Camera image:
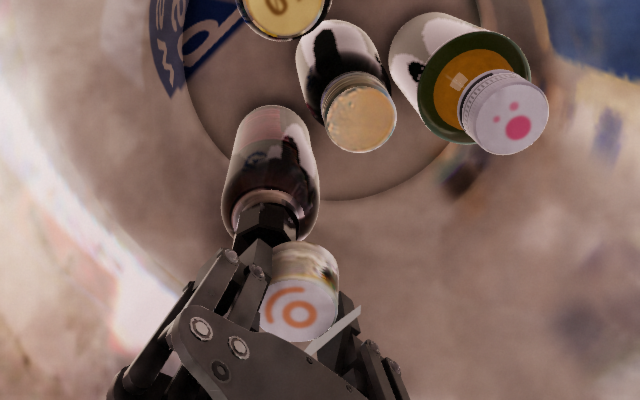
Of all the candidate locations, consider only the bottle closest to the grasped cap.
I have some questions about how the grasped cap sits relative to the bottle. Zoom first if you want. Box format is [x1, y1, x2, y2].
[200, 170, 400, 370]
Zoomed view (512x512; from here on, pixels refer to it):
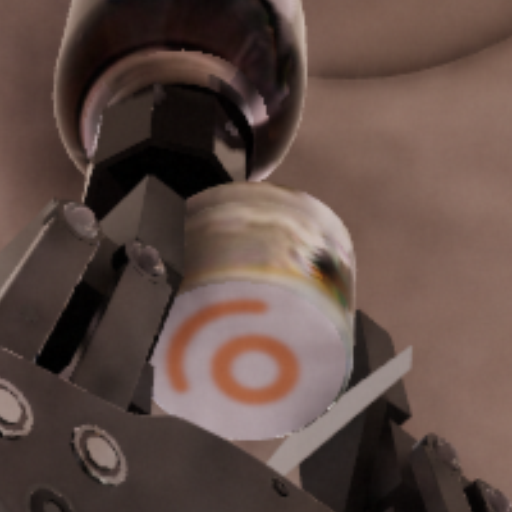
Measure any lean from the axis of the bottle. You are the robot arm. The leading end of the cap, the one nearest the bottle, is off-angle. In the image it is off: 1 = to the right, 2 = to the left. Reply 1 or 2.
1
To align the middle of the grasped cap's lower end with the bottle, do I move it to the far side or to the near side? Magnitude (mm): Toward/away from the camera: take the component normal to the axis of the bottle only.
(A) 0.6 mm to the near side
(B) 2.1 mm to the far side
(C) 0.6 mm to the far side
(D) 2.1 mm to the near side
D
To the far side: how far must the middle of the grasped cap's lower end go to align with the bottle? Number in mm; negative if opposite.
-2.1
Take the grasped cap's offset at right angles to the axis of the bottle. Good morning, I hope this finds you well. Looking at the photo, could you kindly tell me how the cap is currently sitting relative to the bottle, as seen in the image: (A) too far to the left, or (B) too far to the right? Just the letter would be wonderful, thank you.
B
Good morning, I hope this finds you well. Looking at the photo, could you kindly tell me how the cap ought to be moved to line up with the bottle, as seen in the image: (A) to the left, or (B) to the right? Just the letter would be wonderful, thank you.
A
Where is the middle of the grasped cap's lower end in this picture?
(251, 268)
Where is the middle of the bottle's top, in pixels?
(162, 208)
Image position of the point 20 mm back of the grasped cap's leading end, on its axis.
(244, 357)
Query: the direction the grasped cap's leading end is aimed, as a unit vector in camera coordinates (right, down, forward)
[0.00, -0.46, 0.89]
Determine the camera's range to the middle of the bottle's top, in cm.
19.2 cm
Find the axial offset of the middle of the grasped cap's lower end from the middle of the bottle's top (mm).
12.5 mm
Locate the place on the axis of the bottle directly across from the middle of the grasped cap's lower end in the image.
(158, 256)
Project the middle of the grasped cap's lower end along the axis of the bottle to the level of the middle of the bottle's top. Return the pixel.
(249, 220)
